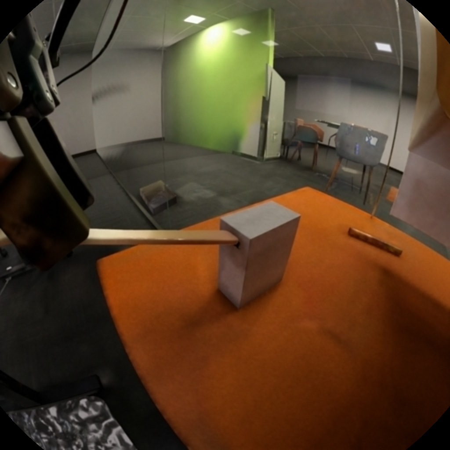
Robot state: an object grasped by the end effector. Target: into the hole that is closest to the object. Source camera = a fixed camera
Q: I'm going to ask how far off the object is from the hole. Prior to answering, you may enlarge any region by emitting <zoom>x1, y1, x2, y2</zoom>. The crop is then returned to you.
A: <zoom>160, 180, 270, 290</zoom>
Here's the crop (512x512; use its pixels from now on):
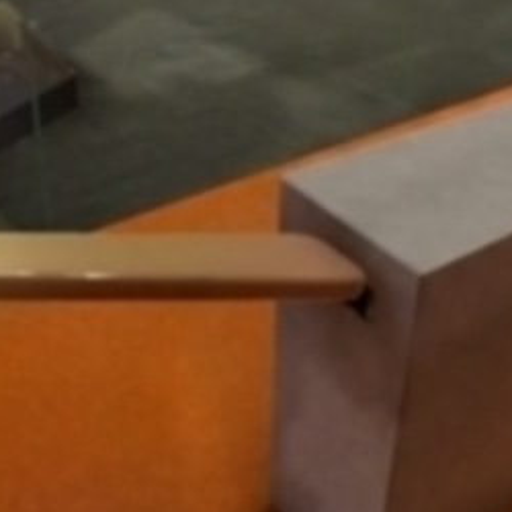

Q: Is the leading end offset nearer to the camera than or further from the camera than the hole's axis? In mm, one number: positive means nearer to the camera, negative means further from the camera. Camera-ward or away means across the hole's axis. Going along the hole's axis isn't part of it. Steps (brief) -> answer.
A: Leading end at (340, 266), hole at (333, 279)
Gap along the axis ≈ 2.0 mm
Pushed straight in, it lands at (353, 260)
Its miss has a component of 25.0 px nearer to the camera
Scale that way ≈ 4.46 px/mm
Offset = 25.0 / 4.46 = 5.6 mm
Answer: 5.6

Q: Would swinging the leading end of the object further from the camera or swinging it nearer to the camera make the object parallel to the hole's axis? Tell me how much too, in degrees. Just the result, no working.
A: nearer, 16°

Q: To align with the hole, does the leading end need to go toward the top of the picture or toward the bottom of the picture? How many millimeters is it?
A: down, 1.2 mm
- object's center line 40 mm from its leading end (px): (42, 267)
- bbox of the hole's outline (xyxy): [301, 240, 369, 319]
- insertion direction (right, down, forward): [0.79, -0.29, 0.54]
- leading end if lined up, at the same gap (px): (321, 284)
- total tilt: 21°
